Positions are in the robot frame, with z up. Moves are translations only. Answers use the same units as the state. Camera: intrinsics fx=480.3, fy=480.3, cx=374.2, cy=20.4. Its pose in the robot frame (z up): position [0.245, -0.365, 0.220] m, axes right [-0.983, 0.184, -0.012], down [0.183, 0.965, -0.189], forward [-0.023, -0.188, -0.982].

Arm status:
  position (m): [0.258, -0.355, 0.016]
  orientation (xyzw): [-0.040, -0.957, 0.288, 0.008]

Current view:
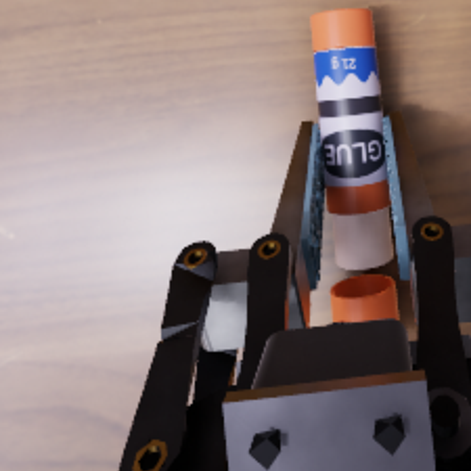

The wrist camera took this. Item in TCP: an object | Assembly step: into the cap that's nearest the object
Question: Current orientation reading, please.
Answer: [-0.040, -0.957, 0.288, 0.008]
